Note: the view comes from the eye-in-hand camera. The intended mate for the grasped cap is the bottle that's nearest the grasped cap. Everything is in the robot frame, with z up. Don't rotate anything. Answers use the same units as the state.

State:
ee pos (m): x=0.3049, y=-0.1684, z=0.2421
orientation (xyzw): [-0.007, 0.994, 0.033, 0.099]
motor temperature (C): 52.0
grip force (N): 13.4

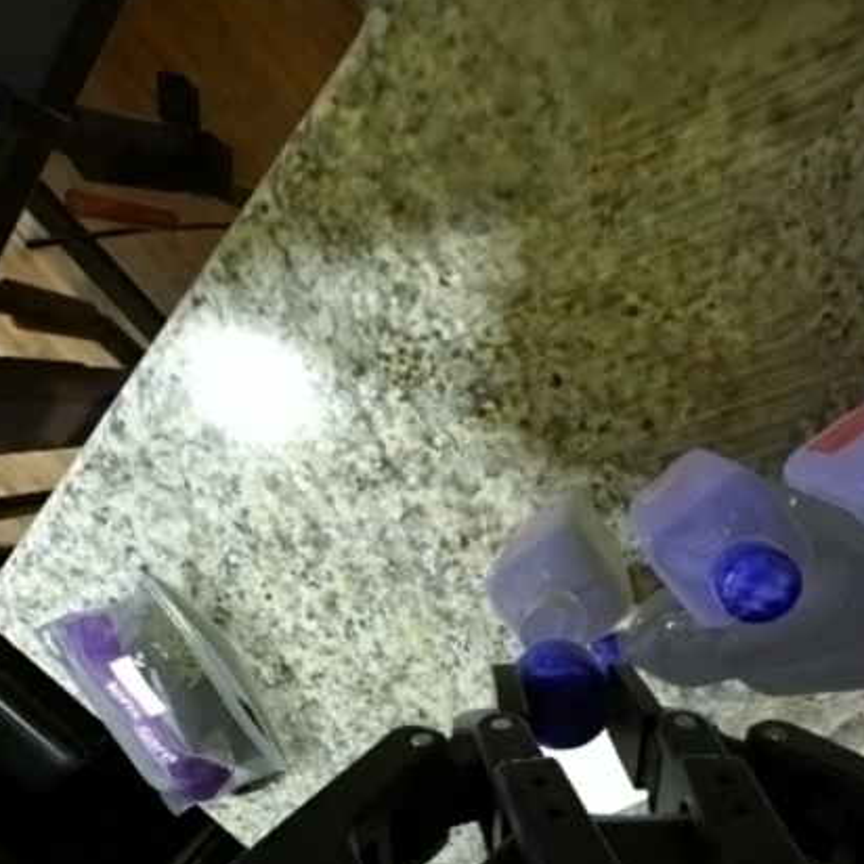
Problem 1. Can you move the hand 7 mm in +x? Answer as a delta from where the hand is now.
x=0.0070, y=0.0000, z=0.0000
